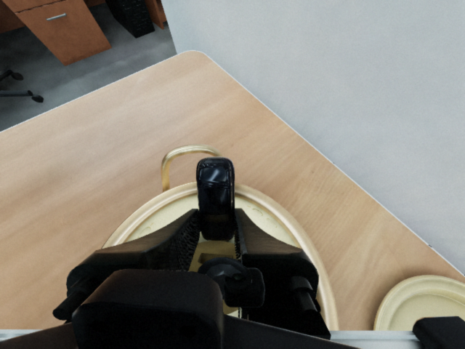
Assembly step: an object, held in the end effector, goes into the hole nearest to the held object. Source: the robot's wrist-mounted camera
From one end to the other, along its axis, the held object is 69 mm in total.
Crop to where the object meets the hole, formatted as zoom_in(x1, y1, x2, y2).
zoom_in(130, 120, 310, 300)
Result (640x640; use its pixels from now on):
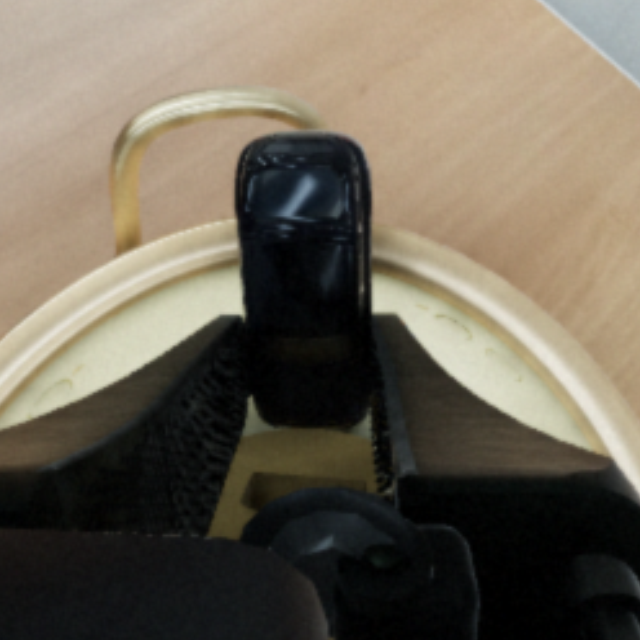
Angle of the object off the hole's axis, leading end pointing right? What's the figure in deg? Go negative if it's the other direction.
5.9
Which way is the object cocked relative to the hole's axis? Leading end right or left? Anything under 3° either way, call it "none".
Right
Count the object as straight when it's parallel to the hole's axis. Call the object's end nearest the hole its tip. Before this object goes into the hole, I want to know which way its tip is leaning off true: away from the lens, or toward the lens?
Away from the lens
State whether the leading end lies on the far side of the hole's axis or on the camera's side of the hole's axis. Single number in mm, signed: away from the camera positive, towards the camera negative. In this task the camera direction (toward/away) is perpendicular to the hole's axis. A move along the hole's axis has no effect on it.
-0.2
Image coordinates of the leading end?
(315, 422)
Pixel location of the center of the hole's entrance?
(306, 495)
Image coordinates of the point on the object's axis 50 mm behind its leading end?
(306, 218)
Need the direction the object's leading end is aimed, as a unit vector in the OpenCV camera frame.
[0.01, 0.97, 0.25]
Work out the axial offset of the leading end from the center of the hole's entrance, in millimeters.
17.8 mm
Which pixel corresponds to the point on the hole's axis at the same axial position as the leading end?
(311, 421)
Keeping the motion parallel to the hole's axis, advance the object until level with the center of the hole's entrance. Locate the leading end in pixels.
(309, 495)
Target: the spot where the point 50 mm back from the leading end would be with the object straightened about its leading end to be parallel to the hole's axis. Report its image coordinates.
(331, 210)
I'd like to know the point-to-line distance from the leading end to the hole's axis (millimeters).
0.8 mm
